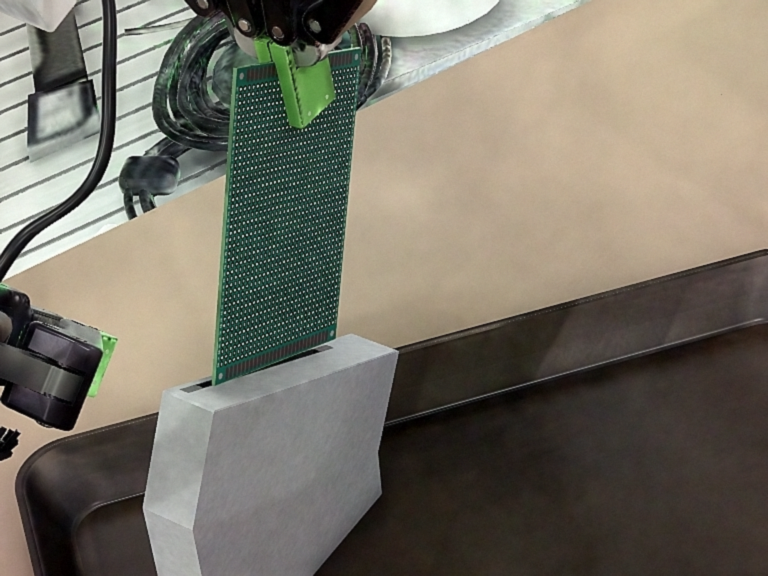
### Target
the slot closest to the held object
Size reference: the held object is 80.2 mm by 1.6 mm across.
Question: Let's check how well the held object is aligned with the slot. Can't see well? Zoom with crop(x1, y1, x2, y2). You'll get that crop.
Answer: crop(60, 70, 460, 470)
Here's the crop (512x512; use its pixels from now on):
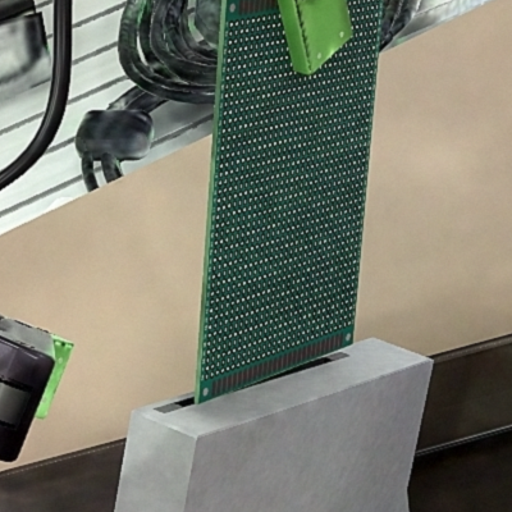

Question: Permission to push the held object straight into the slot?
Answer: Not yet. Tilt the held object's rear end 6° right, pivoting on its leading end. Move the held object 5.3 mm left and 4.1 mm to the far side. Then slide it straight in.

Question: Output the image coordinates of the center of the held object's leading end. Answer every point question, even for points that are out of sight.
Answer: (277, 372)

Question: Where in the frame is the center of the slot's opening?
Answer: (257, 380)

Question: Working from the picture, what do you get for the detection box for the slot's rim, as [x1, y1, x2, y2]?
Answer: [174, 357, 333, 406]

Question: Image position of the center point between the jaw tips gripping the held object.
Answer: (313, 52)

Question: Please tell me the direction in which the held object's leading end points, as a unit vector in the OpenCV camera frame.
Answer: [-0.09, 0.95, 0.29]

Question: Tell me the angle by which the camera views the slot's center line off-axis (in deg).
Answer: 71°

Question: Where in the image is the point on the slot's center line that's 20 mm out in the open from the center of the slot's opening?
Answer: (269, 319)

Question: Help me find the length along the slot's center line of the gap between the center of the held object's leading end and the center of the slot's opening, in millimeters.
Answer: 5.0 mm

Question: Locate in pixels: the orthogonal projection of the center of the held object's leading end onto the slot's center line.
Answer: (260, 365)

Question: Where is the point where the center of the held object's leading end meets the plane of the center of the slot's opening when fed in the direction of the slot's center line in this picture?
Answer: (274, 388)

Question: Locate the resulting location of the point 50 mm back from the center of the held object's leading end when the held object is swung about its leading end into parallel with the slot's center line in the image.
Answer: (306, 216)

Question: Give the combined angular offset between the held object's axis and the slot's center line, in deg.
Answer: 6°
